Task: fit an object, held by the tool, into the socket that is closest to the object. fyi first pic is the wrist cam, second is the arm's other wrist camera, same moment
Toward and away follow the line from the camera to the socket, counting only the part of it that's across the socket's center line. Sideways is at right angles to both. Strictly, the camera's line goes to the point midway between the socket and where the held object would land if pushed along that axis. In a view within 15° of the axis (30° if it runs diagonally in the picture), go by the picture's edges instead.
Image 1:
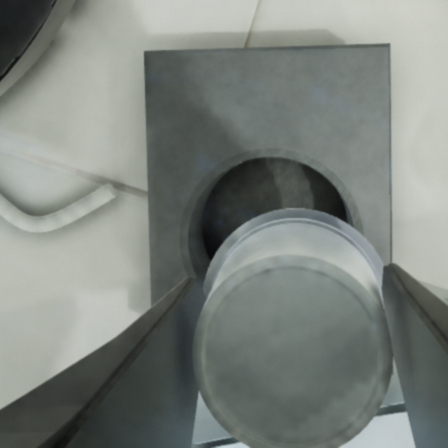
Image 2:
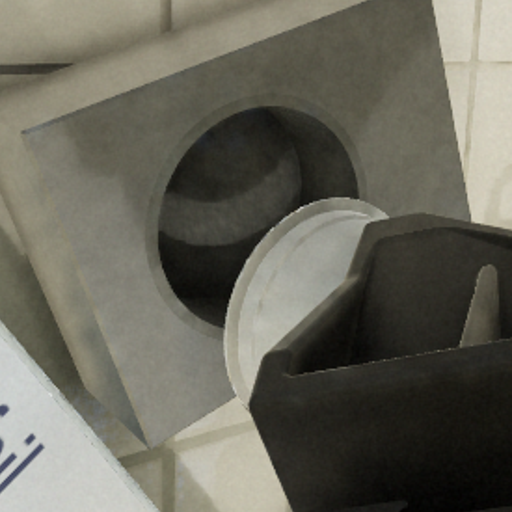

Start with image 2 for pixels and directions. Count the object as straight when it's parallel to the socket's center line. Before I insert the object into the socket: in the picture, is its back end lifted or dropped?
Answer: Lifted
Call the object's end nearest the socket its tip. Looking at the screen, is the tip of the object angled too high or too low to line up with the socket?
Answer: Too low
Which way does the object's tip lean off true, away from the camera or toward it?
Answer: Toward
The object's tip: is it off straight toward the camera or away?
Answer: Toward, by 2°.
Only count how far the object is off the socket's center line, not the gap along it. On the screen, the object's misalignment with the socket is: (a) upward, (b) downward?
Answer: (b) downward
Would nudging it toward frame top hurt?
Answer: No
